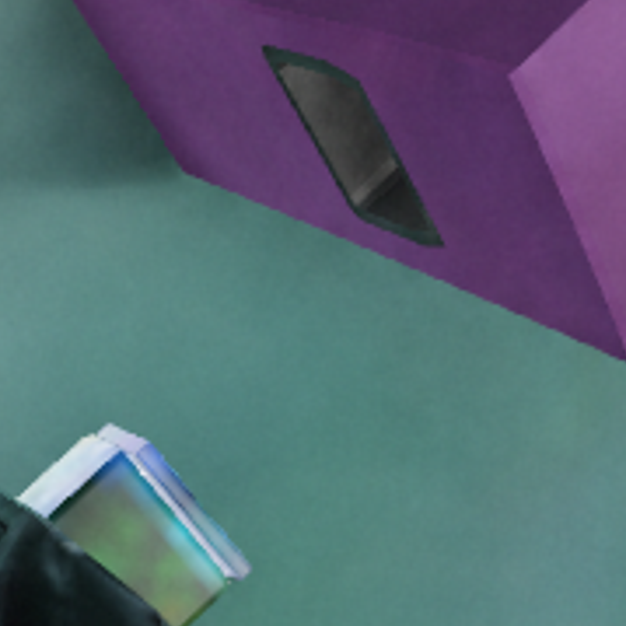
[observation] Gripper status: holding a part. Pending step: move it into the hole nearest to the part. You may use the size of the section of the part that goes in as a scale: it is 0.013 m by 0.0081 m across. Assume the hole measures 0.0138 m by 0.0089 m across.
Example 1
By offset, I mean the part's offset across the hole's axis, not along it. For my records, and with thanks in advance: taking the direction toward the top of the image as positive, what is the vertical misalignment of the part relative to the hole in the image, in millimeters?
-9 mm
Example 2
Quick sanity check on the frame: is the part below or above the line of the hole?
Below
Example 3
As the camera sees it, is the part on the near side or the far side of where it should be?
the far side
